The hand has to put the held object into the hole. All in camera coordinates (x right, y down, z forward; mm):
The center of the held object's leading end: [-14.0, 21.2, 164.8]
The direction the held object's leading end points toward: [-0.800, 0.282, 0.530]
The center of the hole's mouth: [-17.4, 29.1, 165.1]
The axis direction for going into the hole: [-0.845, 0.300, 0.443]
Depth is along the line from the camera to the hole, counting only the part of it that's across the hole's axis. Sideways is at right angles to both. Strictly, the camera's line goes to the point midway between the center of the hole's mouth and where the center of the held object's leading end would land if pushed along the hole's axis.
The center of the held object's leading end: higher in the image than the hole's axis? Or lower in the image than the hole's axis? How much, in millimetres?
higher, 6.6 mm
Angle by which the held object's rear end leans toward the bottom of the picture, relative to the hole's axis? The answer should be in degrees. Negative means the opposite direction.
1
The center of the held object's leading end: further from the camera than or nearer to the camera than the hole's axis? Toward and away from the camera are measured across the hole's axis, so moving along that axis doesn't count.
further
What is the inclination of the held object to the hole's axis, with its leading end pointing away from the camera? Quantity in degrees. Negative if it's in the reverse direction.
6
